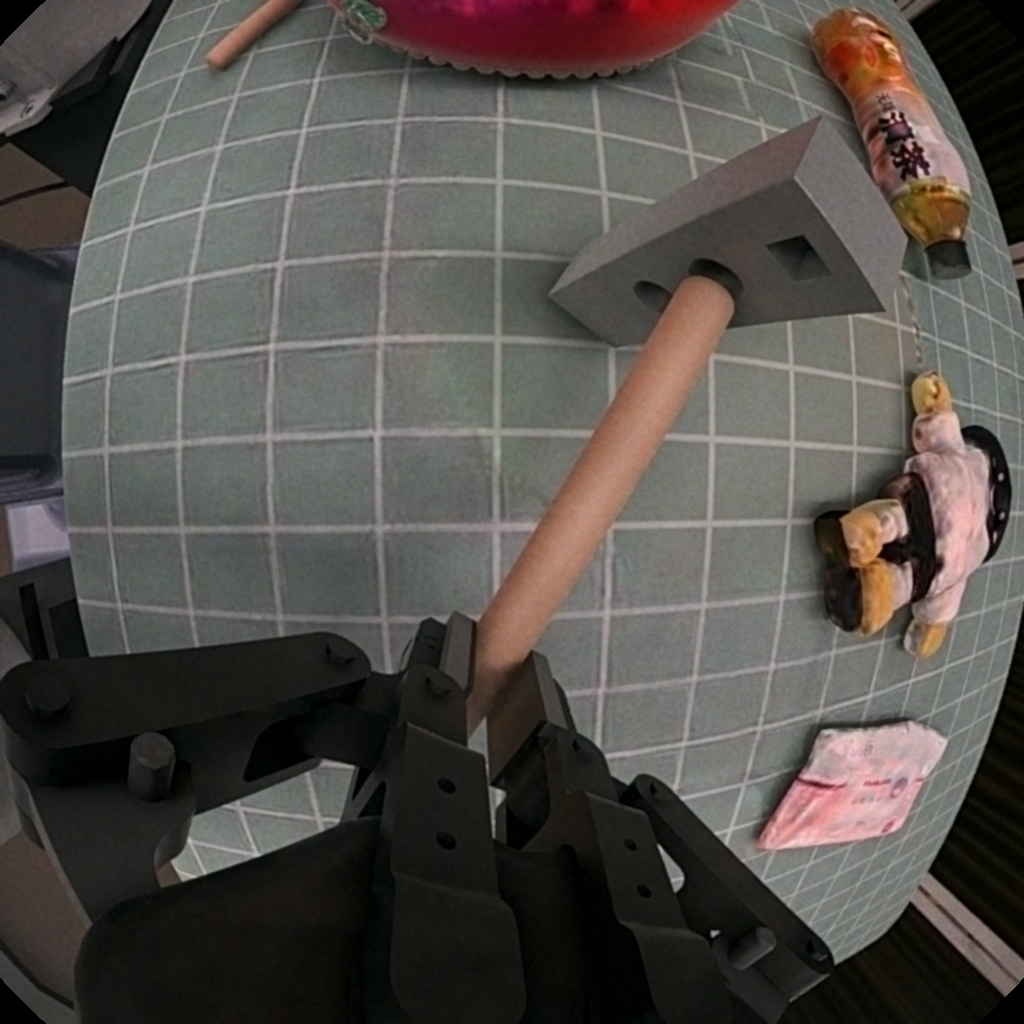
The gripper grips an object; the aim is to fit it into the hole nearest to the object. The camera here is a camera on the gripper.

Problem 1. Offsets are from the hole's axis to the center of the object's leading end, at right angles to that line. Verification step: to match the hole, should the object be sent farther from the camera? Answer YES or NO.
NO

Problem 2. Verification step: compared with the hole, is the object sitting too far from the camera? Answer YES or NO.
YES

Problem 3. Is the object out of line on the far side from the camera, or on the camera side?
On the far side from the camera, 2 mm.

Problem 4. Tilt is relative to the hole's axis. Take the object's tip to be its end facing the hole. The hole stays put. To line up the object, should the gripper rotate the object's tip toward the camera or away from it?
Rotate the tip 5° away from the camera.

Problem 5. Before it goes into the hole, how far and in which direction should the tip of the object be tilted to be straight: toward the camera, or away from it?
5° away from the camera
